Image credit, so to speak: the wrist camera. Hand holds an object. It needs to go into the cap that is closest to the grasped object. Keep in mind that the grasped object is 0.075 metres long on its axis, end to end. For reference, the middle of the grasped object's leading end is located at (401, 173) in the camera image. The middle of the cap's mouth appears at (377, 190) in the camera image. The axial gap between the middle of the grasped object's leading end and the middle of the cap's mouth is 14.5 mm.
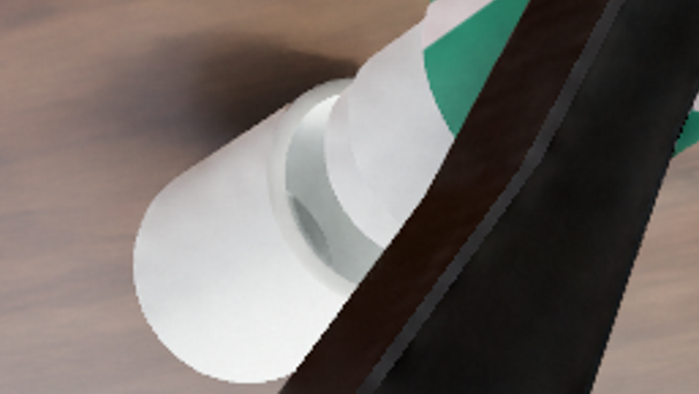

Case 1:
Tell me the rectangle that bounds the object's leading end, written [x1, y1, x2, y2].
[316, 81, 482, 268]
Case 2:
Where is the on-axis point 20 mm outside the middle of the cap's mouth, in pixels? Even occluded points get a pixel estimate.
(529, 100)
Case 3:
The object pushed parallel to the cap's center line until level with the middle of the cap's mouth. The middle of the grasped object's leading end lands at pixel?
(292, 237)
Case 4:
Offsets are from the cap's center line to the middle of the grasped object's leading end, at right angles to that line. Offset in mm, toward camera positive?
9.2 mm
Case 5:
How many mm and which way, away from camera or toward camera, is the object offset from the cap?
9.2 mm toward the camera.
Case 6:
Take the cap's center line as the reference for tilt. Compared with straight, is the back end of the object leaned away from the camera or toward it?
Away from the camera
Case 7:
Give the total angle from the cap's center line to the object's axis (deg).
7°
